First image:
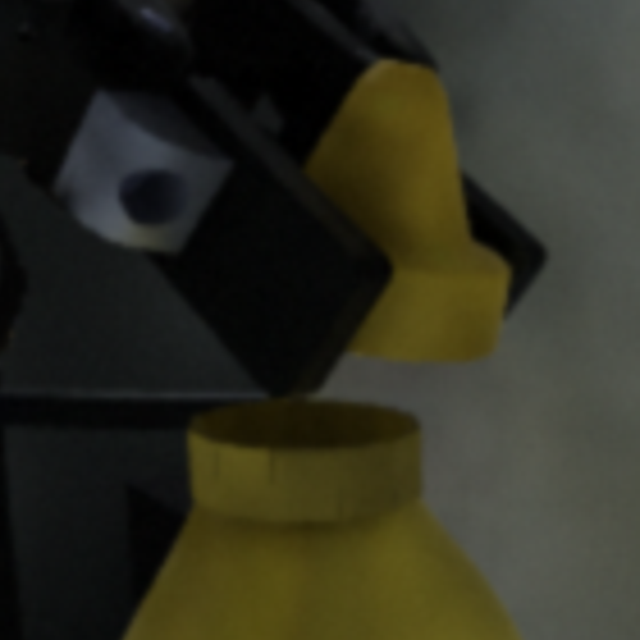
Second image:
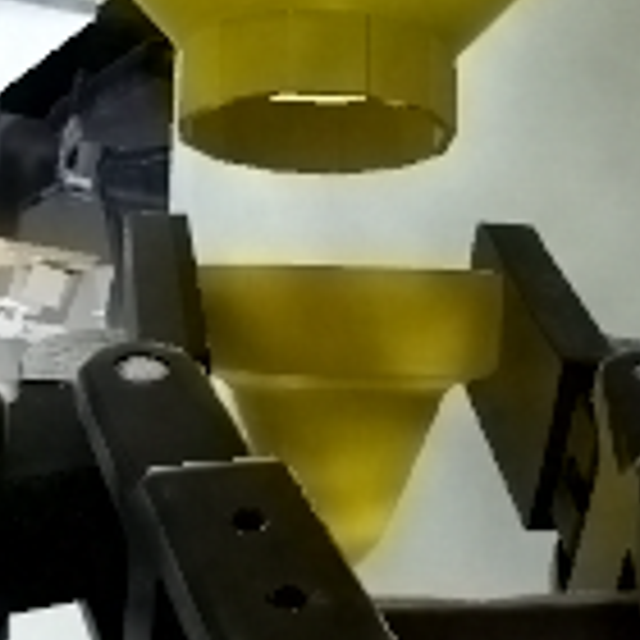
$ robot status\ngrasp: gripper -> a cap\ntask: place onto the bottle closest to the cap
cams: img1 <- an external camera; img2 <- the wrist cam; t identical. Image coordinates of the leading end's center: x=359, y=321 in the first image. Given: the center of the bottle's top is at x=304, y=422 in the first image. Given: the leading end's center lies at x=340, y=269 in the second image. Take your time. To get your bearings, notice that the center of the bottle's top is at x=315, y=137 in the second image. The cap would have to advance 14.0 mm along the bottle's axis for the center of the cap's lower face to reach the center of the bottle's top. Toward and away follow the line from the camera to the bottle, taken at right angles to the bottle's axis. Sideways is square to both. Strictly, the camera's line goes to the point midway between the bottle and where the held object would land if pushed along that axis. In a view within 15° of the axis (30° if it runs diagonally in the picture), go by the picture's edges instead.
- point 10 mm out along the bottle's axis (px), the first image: x=302, y=350
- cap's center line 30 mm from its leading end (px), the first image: x=399, y=102
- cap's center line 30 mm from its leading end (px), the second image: x=332, y=521
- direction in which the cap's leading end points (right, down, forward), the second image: [0.03, -1.00, -0.01]
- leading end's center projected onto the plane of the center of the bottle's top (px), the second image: x=342, y=155
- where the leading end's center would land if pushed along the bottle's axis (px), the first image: x=361, y=422

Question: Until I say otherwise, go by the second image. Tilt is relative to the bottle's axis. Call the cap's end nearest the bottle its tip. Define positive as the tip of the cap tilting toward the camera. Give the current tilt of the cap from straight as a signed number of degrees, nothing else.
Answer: 11

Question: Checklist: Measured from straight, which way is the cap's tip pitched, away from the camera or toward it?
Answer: The tip is pitched 11° toward the camera.

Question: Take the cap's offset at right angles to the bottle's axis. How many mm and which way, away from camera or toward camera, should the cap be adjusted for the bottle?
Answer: 7 mm toward the camera.

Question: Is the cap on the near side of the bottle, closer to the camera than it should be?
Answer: No

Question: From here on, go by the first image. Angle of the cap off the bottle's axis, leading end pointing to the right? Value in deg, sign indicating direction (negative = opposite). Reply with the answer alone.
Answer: -10

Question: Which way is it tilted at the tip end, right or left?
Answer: left
